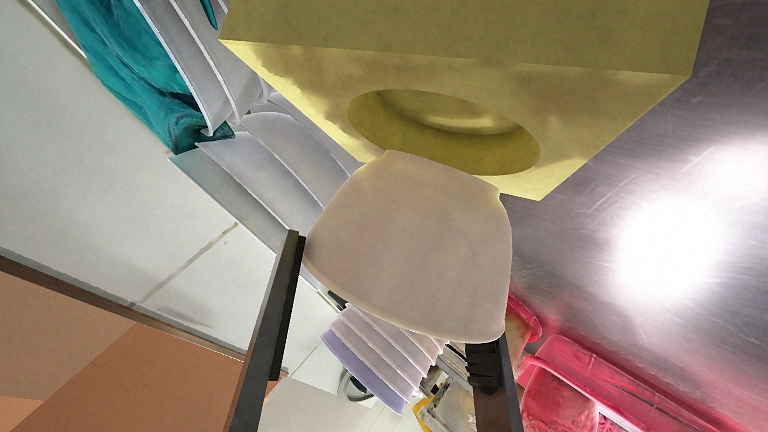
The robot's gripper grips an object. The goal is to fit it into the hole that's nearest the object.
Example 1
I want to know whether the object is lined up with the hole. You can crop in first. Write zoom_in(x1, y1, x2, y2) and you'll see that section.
zoom_in(280, 0, 660, 380)
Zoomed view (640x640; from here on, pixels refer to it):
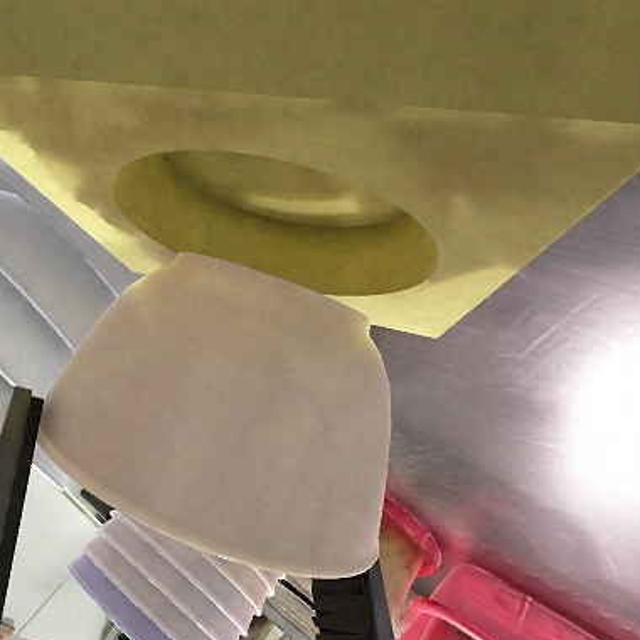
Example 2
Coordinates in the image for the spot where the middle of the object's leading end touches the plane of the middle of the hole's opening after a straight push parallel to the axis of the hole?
(283, 247)
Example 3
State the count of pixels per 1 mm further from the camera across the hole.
1.4
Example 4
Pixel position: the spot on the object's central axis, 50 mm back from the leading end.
(202, 465)
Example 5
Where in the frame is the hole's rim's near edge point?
(281, 160)
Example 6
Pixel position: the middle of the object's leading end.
(271, 287)
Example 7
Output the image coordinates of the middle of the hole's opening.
(263, 241)
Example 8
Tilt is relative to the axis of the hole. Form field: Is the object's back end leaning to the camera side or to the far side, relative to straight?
The back end leans 9.6° to the far side.
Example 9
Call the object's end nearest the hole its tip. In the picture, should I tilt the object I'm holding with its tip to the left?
Yes
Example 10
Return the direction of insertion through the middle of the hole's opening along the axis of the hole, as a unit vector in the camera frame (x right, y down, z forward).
[0.29, -0.96, 0.05]
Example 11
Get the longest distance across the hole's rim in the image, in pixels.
336 px
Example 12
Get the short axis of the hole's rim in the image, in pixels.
125 px
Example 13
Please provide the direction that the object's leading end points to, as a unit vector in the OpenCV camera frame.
[0.34, -0.93, -0.12]
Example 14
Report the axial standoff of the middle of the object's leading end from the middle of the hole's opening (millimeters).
10.8 mm
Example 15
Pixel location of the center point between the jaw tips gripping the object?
(198, 447)
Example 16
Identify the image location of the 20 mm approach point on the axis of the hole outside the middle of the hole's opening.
(241, 315)
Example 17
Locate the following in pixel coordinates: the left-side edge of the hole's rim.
(115, 204)
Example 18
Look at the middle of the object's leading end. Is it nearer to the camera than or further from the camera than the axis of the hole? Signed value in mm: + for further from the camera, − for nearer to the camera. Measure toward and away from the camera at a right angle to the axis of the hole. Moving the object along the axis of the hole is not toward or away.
1.1
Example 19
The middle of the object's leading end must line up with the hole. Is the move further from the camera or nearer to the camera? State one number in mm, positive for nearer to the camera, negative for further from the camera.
1.1
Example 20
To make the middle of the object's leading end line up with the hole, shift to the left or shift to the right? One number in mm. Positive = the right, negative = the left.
-5.2
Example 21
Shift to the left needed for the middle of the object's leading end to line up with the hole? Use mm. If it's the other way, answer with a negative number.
5.2
